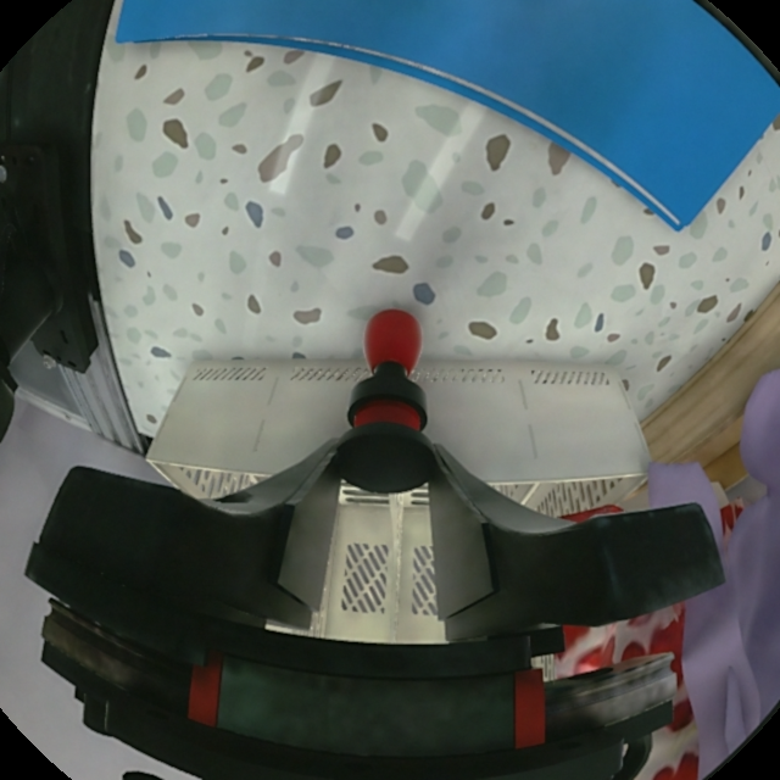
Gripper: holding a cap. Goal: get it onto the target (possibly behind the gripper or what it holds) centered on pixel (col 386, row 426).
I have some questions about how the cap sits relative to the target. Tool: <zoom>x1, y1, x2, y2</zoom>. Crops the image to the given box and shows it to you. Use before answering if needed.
<zoom>270, 310, 490, 530</zoom>
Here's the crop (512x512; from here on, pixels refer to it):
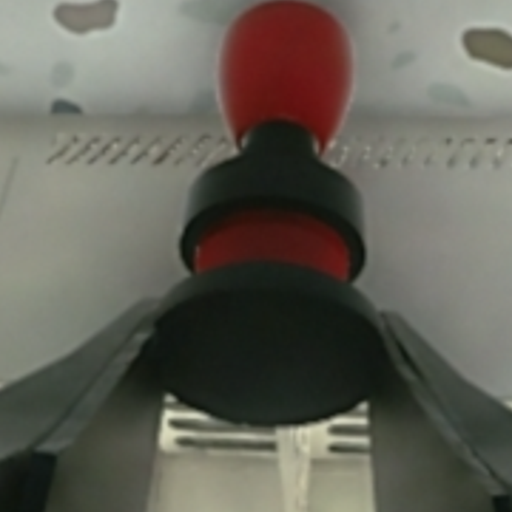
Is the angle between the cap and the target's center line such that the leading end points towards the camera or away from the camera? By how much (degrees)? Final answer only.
7.5° away
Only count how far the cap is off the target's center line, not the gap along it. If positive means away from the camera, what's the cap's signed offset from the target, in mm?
-15 mm
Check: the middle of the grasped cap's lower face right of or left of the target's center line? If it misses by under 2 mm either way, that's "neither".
neither
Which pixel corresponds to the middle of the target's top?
(271, 270)
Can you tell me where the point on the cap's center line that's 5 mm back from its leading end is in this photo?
(266, 360)
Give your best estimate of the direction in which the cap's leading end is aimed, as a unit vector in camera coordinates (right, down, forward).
[0.04, -0.67, 0.75]
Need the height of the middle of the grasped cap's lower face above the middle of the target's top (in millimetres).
24
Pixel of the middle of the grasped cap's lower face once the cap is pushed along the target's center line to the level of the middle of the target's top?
(276, 227)
